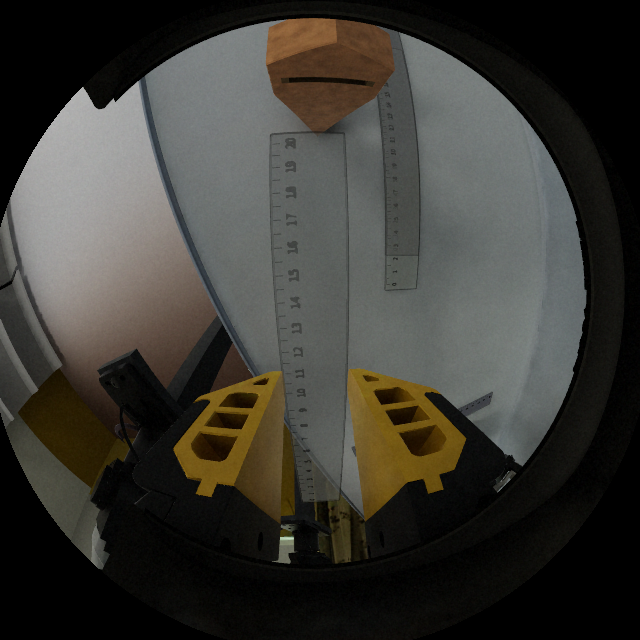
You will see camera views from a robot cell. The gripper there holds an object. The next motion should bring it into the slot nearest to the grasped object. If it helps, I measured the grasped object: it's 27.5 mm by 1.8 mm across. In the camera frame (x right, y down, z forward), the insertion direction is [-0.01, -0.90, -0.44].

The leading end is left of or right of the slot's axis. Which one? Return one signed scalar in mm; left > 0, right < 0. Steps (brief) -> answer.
Leading end at x=307, y=132, slot at x=328, y=80
Gap along the axis ≈ 24.4 mm
Pushed straight in, it lands at x=307, y=82
Its miss has a component of 21.4 px left
Scale that way ≈ 2.65 px/mm
Offset = 21.4 / 2.65 = 8.1 mm
So: 8.1
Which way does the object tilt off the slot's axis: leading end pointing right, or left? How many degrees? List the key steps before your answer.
Leading end at x=307, y=132
50 mm back along its center line: x=310, y=260
If it were straight, that would be at x=309, y=258
The difference has a component of 1.5 px right
At about 2.69 px/mm, that's 1.5 / 2.69 = 0.6 mm
Its tail end leans asin(0.6 / 50) = 1° that way, so its leading end points left
So: 1° left
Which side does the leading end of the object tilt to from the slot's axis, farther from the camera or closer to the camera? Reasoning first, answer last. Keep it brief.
If it were straight, the object would be seen about 69° from end-on
It's seen about 61° from end-on
Its tail end leans 69 - 61 = 8° closer to the camera, so its leading end points farther from the camera
So: Farther
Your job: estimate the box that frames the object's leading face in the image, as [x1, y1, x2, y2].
[269, 132, 345, 135]
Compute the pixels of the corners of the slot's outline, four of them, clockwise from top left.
x=288, y=77, x=367, y=81, x=365, y=85, x=289, y=82
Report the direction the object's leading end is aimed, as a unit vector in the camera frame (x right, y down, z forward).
[-0.02, -0.95, -0.31]
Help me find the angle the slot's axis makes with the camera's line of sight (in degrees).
56
